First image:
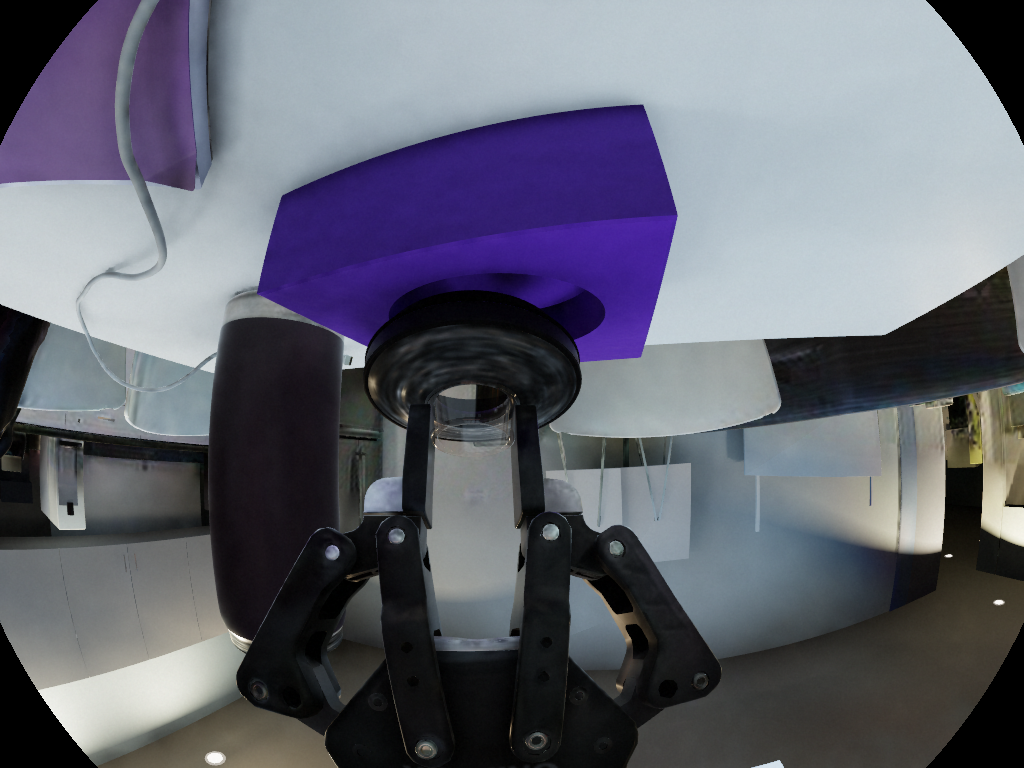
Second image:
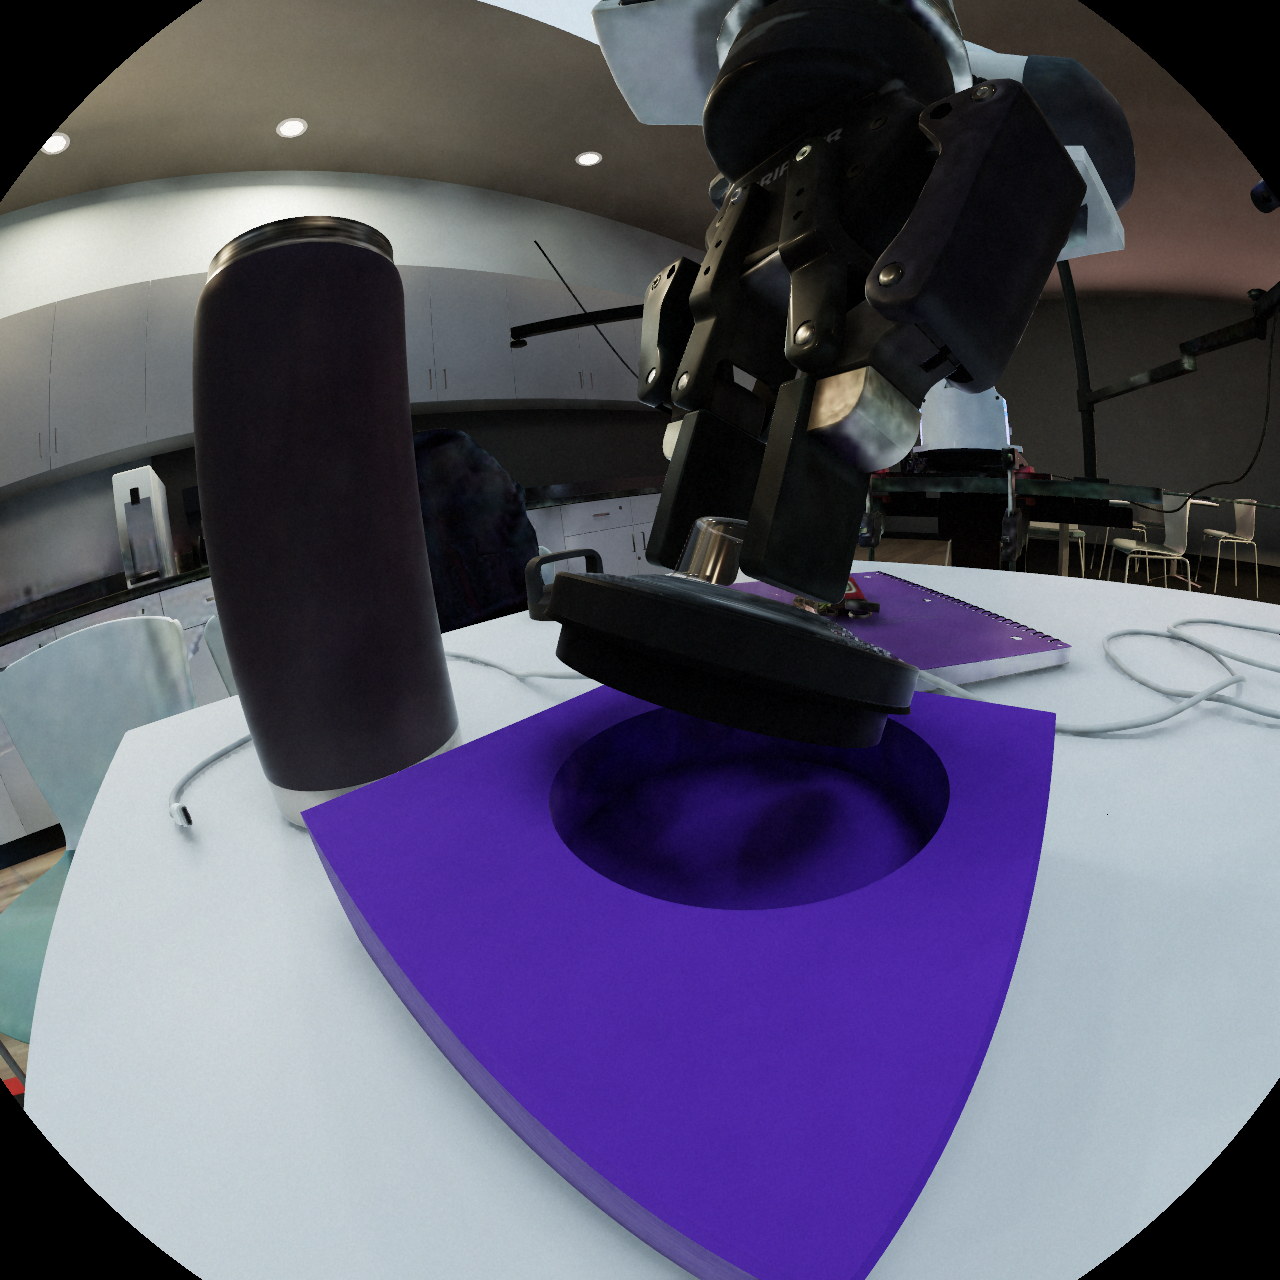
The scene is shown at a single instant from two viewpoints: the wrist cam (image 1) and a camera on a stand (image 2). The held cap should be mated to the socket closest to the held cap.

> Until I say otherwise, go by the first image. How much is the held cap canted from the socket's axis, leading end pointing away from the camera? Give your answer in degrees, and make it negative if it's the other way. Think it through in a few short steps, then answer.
If it were straight, the held cap would be seen about 75° from end-on
It's seen about 53° from end-on
Its rear end leans 75 - 53 = 22° towards the camera, so its leading end points away from the camera
Answer: 22

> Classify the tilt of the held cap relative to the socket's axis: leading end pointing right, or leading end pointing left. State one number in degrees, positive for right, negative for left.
-1

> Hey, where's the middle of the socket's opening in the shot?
(497, 322)

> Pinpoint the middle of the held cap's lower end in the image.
(472, 359)

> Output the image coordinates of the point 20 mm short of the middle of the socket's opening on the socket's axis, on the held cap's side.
(497, 373)

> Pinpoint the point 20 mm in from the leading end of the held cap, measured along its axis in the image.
(472, 406)

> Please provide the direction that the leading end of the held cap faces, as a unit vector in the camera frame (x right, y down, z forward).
[-0.06, -0.83, 0.56]

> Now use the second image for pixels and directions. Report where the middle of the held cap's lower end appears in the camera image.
(719, 691)

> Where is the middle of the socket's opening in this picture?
(749, 768)

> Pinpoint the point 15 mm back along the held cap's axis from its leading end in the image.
(738, 621)

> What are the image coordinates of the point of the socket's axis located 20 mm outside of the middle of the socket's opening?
(746, 678)

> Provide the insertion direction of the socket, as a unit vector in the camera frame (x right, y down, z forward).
[0.10, 0.96, 0.26]

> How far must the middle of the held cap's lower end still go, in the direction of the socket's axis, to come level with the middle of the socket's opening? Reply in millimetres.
14.6 mm

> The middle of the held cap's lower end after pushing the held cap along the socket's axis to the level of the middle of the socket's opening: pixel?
(722, 752)

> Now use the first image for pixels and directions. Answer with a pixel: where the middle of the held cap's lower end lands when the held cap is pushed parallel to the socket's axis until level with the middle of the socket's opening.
(472, 322)
